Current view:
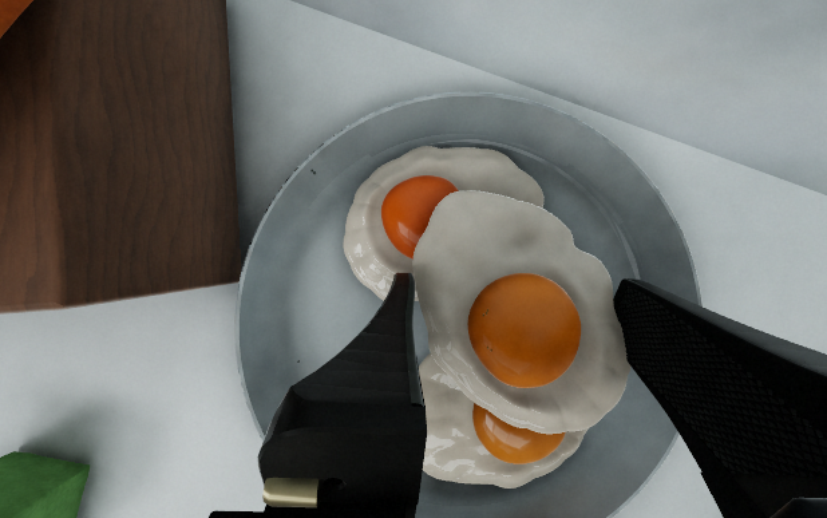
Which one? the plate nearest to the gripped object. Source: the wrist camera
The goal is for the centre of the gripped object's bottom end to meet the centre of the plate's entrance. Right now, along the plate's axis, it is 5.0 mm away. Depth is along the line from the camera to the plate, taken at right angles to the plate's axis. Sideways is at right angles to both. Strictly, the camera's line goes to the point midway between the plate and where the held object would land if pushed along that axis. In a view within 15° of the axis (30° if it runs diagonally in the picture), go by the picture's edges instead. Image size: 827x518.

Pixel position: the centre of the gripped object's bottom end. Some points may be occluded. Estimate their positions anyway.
(517, 307)

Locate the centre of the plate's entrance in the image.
(473, 324)

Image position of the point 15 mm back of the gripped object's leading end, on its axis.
(536, 310)

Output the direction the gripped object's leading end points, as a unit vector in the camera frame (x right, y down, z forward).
[-0.05, 0.13, 0.99]

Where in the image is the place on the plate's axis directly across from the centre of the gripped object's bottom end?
(477, 327)

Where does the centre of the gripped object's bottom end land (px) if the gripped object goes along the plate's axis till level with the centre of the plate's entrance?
(512, 305)

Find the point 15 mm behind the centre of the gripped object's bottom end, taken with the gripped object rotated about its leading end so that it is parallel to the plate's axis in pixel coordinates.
(535, 314)

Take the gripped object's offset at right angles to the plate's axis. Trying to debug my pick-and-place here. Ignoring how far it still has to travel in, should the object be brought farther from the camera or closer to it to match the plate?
Closer

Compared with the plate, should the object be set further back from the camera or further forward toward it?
Further forward

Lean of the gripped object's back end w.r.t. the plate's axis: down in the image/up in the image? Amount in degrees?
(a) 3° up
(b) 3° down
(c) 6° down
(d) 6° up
d

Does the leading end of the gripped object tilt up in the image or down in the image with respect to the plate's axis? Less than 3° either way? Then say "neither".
down
